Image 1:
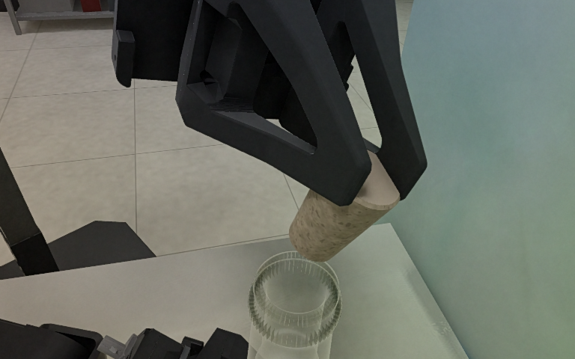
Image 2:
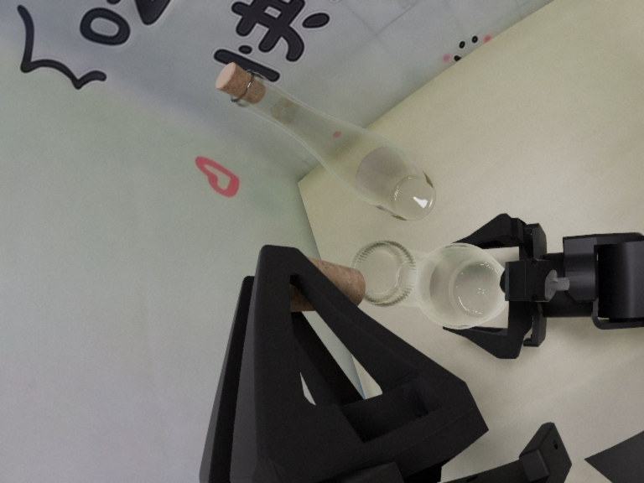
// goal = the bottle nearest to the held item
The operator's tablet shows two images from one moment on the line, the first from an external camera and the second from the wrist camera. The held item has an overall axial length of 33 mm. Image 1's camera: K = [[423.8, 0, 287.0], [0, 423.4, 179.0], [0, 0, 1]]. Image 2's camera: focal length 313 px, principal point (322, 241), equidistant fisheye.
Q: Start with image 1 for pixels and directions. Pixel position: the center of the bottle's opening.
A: (297, 281)
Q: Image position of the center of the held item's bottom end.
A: (311, 240)
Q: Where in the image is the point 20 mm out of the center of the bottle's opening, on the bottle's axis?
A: (302, 240)
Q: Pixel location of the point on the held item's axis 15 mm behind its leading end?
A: (333, 213)
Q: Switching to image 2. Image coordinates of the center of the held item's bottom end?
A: (354, 288)
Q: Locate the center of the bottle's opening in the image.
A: (373, 271)
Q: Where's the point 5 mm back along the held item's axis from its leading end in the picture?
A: (344, 288)
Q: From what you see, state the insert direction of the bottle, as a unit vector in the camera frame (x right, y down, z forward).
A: [0.63, 0.17, 0.76]
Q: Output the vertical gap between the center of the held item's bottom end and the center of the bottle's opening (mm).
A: 12 mm
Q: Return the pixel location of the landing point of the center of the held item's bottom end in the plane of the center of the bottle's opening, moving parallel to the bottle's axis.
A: (368, 290)
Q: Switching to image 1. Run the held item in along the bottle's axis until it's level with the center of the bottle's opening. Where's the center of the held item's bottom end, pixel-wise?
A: (308, 263)
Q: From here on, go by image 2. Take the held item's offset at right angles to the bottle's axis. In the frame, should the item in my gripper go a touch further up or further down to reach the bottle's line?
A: up
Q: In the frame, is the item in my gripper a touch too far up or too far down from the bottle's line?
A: down
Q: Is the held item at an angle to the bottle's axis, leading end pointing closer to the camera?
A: yes
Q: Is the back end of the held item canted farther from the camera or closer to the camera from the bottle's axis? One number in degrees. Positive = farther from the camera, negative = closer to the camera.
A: 21
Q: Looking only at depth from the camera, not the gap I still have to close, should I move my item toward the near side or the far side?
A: Toward the near side.
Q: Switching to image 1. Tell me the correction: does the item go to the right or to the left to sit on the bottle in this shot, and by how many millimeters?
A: To the left, 3 millimeters
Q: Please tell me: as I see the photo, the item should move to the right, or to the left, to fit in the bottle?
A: To the left
